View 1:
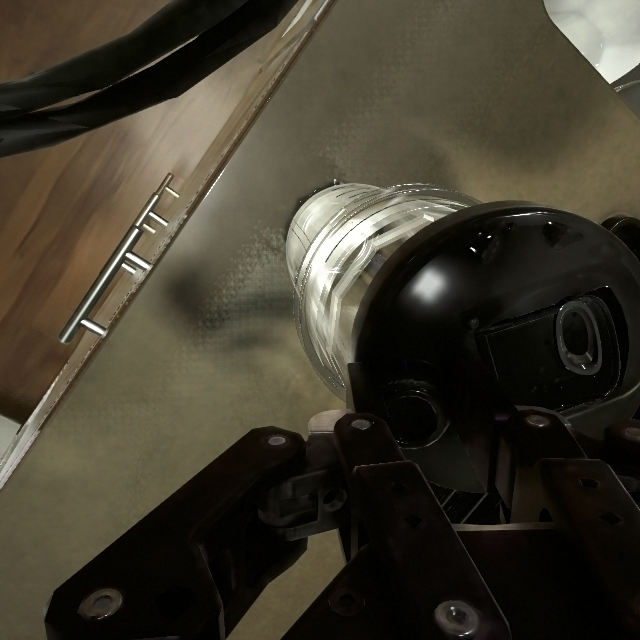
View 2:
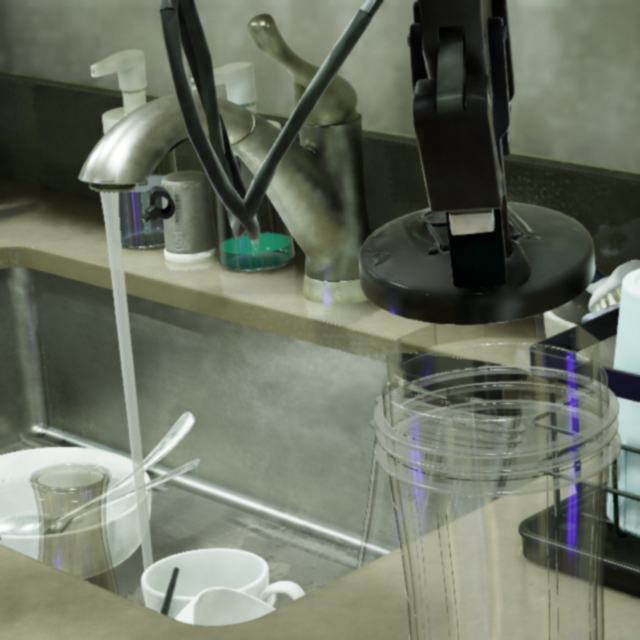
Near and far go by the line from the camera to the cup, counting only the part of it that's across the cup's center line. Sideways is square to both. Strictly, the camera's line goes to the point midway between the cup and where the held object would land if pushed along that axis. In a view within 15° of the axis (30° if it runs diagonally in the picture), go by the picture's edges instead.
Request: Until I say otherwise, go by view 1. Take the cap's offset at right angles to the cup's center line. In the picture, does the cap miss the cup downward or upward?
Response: It misses upward in the picture.
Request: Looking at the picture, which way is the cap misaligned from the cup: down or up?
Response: Up
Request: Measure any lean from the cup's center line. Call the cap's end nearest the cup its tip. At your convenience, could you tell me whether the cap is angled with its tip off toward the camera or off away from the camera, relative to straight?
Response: Away
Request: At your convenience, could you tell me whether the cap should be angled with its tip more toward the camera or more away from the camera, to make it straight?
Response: Toward
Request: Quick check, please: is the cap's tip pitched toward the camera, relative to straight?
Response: No
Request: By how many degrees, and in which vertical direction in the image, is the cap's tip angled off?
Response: 5° up
